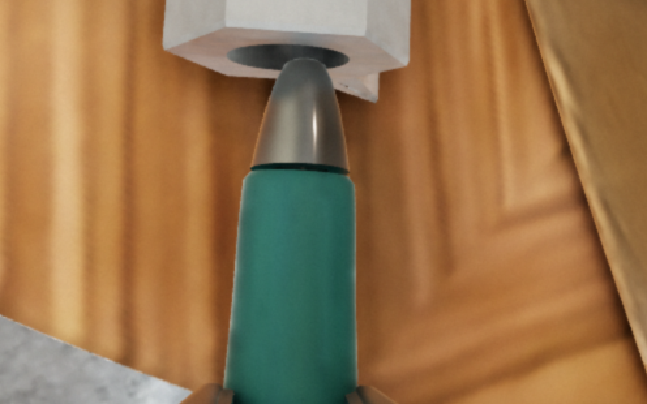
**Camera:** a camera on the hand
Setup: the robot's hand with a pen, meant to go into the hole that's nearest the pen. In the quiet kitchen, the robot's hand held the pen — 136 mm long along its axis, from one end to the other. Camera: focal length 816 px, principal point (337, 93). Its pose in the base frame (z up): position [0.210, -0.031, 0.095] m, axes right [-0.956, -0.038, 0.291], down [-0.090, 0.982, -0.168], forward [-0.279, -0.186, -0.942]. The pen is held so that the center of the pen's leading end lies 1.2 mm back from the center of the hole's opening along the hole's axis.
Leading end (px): (305, 62)
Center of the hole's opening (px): (287, 58)
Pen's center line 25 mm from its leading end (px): (292, 346)
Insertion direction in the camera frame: [0.04, -0.98, 0.19]
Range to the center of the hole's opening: 7.9 cm
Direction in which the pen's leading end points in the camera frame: [0.03, -0.97, 0.25]
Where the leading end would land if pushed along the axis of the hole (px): (305, 49)
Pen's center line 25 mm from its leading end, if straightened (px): (292, 345)
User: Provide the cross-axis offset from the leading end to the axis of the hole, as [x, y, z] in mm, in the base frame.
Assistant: [0.7, 0.0, -4.4]
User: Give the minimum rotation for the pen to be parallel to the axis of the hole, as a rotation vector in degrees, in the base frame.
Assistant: [-4, 0, 1]
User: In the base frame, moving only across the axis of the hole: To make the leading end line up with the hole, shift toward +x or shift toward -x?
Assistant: +x
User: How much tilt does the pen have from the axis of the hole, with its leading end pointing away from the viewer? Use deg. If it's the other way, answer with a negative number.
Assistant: +4
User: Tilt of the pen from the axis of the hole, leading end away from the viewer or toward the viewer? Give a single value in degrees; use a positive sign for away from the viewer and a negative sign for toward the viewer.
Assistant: +4
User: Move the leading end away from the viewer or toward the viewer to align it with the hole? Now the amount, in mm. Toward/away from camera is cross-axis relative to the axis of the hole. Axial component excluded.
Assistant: Away, 4 mm
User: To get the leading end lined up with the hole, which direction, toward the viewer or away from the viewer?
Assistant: Away
